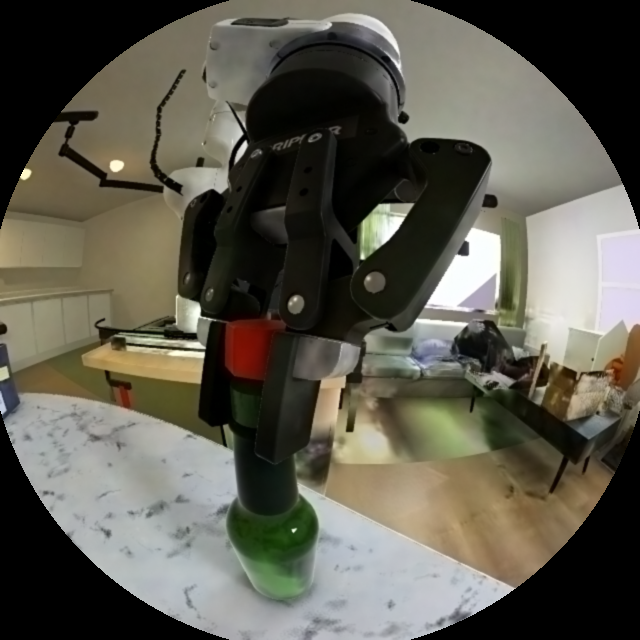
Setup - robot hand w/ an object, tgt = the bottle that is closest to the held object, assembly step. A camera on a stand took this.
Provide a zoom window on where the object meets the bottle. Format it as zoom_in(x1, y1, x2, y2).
zoom_in(200, 300, 320, 420)
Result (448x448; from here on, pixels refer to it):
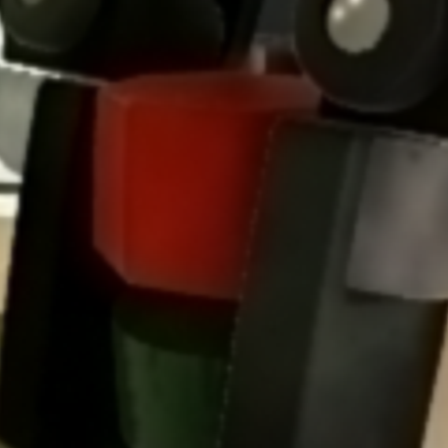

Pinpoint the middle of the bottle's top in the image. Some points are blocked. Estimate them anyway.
(223, 306)

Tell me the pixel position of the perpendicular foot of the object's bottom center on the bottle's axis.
(222, 256)

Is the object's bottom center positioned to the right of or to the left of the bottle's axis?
Right

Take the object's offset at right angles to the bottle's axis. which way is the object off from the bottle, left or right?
right

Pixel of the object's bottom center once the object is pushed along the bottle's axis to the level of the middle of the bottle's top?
(233, 297)

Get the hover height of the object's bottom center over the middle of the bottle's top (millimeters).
5

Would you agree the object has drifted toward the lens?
No

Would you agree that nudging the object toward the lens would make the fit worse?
No

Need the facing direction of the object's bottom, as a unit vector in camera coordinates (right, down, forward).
[-0.06, 0.99, 0.12]

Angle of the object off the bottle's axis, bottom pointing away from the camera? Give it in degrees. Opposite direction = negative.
-0.4

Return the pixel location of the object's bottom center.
(232, 248)
